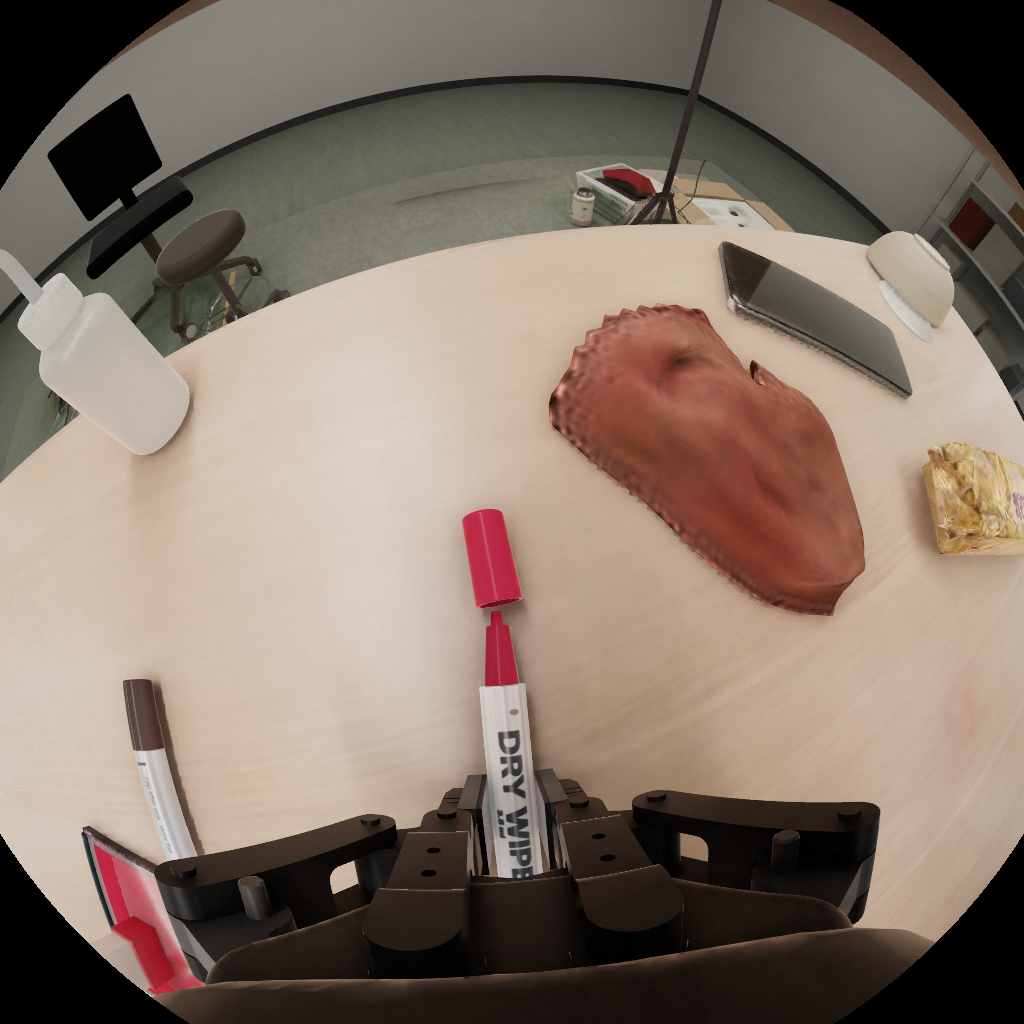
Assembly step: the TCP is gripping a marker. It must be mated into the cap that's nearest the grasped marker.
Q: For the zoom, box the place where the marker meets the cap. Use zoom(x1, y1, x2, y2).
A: zoom(440, 570, 560, 690)
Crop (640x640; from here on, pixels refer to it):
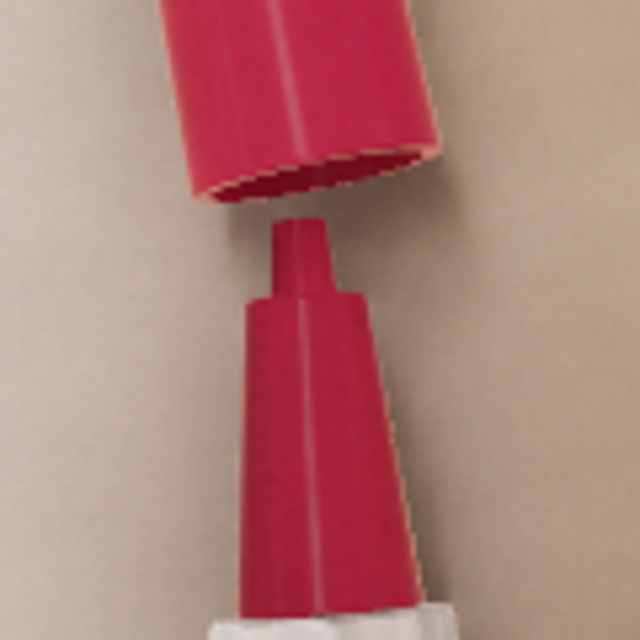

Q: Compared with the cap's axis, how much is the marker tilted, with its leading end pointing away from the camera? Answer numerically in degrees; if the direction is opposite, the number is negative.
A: +2

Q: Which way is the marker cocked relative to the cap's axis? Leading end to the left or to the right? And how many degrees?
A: 7 deg right

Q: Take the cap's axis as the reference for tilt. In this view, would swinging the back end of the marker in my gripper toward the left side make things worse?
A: Yes

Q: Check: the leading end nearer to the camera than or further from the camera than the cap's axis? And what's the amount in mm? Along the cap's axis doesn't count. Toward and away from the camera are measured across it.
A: Unclear from this view: somewhere between 3 mm nearer and 9 mm further. A closer look or another angle would help.

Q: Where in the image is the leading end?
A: [298, 221]

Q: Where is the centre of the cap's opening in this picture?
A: [317, 176]

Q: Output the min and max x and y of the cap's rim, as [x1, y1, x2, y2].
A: [209, 150, 425, 200]

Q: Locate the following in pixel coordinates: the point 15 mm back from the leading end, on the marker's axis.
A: [317, 450]

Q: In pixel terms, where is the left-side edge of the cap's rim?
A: [209, 197]

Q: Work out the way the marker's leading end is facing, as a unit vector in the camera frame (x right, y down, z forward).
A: [-0.09, -0.93, 0.37]

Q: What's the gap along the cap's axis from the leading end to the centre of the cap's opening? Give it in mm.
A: 3 mm

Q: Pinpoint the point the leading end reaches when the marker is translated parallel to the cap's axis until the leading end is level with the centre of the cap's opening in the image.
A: [290, 182]

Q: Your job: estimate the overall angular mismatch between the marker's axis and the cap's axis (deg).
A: 7
